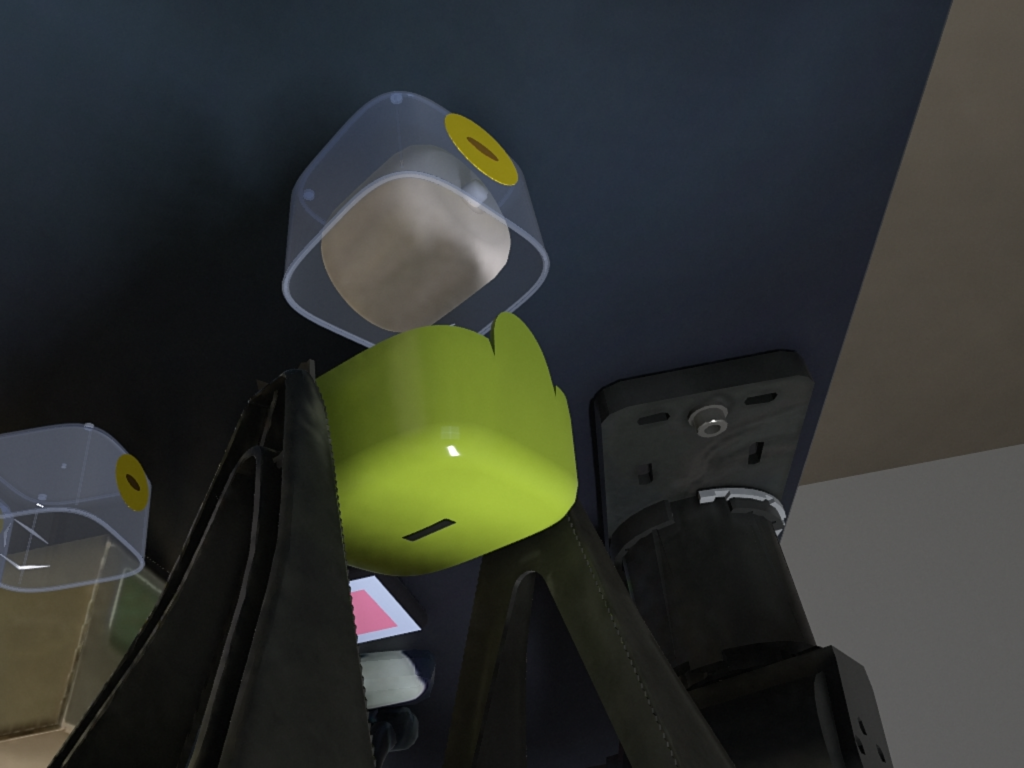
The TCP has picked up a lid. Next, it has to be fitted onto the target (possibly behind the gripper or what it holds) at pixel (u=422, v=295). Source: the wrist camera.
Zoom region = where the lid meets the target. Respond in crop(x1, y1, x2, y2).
crop(160, 120, 740, 700)
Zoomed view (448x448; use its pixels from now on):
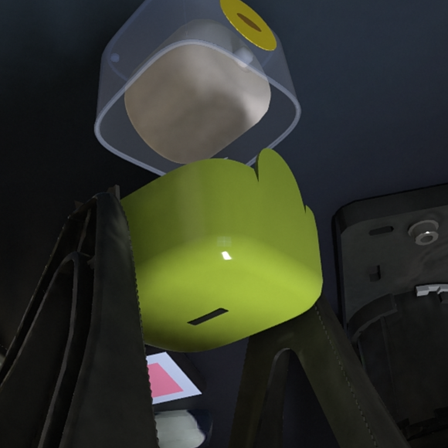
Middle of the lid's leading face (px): (196,194)
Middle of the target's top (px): (202,135)
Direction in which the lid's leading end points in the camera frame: [-0.14, -0.83, 0.54]
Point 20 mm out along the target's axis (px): (208,193)
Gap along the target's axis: 25.2 mm
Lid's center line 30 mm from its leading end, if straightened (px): (207,308)
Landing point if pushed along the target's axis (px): (190,118)
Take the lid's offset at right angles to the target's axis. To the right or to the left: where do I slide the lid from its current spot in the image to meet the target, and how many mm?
To the right, 2.9 mm
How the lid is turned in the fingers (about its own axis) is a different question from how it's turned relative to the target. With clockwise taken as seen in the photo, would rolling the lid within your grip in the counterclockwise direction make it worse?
No
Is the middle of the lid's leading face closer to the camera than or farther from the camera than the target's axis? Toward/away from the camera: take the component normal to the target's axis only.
Closer
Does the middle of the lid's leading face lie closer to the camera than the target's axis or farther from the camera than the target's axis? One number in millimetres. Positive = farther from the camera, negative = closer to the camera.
-6.6
